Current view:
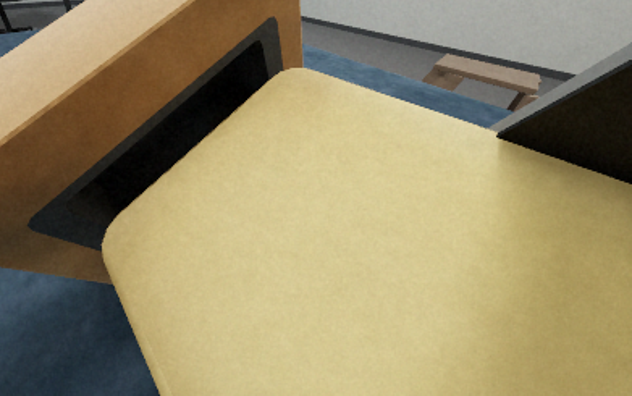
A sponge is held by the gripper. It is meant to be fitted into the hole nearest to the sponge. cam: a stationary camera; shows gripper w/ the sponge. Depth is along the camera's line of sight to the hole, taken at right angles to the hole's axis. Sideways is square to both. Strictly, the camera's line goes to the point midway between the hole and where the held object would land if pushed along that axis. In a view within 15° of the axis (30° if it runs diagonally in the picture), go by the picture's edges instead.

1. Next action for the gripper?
Twist the sponge 2° anticlockwise, as seen from its tail end. Then slide it straight in.
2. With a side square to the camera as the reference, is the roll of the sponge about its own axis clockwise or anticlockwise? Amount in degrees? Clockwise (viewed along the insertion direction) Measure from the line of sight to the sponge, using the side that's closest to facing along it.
11° clockwise
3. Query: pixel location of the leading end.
(217, 163)
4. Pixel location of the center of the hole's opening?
(192, 143)
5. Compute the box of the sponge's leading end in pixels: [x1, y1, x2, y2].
[101, 66, 289, 254]
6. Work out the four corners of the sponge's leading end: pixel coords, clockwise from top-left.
(101, 225), (281, 66), (289, 125), (158, 254)
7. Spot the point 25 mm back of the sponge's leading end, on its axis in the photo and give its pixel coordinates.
(282, 219)
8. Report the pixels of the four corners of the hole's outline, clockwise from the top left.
(59, 207), (260, 36), (273, 104), (132, 238)
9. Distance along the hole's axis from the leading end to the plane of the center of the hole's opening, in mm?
12 mm
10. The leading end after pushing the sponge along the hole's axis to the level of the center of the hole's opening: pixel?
(194, 143)
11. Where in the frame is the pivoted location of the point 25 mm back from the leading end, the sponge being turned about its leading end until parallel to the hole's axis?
(281, 221)
